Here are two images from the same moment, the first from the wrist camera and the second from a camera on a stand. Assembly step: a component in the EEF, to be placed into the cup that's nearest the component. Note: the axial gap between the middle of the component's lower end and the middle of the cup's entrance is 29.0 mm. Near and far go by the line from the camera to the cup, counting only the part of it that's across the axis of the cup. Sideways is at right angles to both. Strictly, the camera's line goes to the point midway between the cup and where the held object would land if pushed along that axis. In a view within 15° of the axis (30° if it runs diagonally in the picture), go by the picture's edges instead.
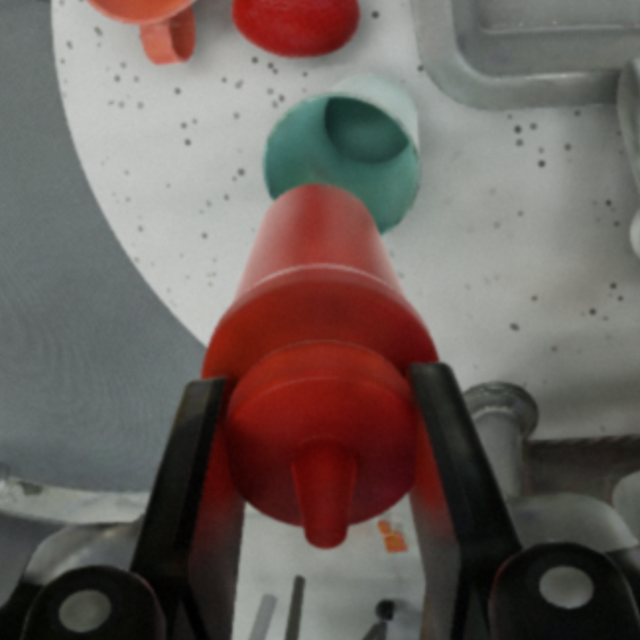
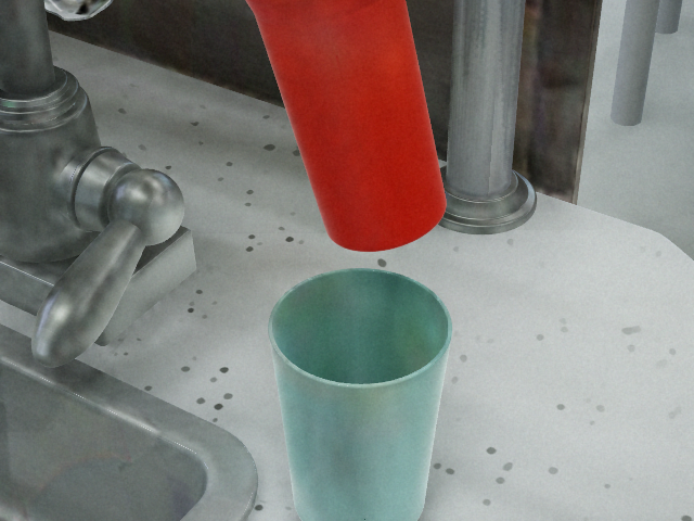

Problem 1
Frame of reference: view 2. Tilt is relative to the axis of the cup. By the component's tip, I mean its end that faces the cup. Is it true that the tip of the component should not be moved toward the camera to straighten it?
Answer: Yes
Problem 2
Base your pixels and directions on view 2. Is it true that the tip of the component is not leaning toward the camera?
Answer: No
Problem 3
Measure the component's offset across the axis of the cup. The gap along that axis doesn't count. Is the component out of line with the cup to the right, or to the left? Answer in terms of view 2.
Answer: right
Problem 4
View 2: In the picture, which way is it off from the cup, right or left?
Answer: right
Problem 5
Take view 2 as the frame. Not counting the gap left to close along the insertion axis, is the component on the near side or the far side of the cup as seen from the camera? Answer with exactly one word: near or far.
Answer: far
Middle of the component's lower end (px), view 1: (317,239)
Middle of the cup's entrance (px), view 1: (339,171)
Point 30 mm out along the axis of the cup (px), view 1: (318,208)
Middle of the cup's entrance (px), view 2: (360,323)
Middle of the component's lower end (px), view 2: (387,219)
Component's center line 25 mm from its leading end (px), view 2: (364,133)
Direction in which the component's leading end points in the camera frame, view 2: [0.24, 0.81, 0.54]
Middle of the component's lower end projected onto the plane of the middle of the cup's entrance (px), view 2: (385,308)
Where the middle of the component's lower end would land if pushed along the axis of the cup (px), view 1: (337,200)
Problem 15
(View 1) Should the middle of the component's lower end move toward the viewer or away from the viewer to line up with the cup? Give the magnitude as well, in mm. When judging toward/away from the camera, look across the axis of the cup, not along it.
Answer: Toward, 8.6 mm
